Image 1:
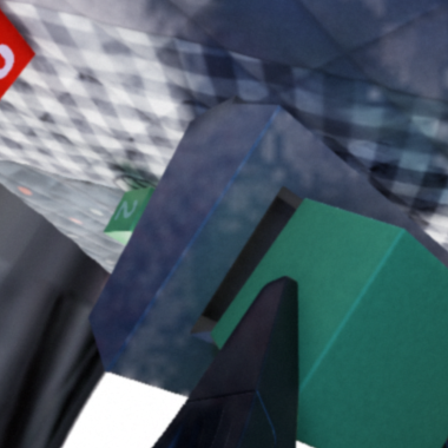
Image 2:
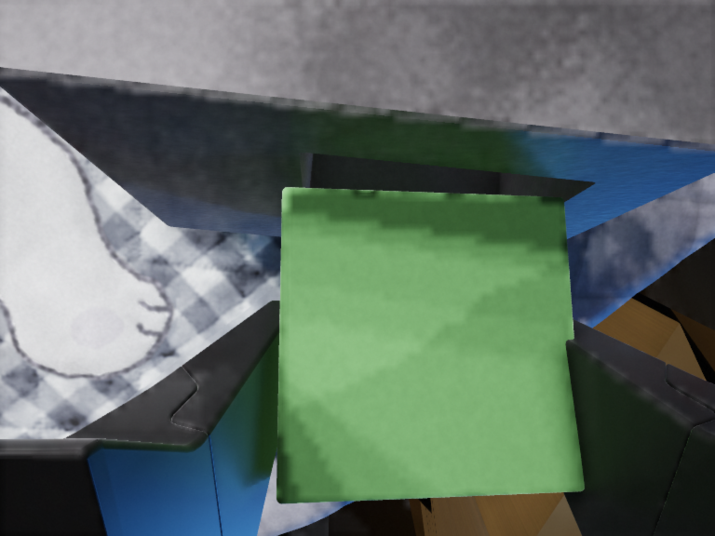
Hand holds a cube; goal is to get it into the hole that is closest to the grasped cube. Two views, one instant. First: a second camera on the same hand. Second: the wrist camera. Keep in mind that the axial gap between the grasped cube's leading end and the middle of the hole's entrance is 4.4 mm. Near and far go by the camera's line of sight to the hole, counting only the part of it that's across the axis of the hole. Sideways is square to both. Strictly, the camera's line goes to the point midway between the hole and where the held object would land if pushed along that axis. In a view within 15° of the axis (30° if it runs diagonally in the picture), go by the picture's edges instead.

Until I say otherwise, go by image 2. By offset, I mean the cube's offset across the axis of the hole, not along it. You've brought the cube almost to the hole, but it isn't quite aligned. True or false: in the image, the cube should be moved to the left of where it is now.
False
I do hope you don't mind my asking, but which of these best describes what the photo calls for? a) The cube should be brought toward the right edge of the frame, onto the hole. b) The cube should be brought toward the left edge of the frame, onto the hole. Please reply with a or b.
a
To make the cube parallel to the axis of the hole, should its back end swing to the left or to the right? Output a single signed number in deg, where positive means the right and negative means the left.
-5
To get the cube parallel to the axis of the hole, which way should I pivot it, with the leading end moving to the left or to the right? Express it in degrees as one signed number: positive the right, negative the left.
5
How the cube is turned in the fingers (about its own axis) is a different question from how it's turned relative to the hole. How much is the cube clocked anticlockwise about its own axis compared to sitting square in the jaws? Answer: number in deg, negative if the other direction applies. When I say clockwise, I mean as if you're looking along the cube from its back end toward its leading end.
-5
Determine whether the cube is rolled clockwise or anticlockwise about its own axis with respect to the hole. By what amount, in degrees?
clockwise, 3°
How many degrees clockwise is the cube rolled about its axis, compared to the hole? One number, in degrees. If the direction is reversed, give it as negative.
3
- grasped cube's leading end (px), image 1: [314, 301]
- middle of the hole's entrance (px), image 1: [297, 291]
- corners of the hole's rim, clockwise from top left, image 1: [282, 185], [383, 258], [310, 384], [188, 334]
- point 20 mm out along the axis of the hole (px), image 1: [330, 314]
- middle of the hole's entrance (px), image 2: [421, 208]
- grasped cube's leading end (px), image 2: [398, 226]
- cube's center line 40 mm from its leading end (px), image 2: [402, 416]
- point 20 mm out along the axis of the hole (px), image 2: [415, 298]
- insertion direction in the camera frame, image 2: [0.08, -0.98, 0.16]
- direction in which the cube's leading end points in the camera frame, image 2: [-0.01, -0.99, 0.16]
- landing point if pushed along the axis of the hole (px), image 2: [400, 206]
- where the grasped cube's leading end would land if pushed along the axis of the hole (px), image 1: [307, 296]
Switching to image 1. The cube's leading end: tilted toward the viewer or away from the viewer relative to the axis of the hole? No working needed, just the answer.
away
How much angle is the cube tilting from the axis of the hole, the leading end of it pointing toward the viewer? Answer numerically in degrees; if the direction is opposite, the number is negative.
-5
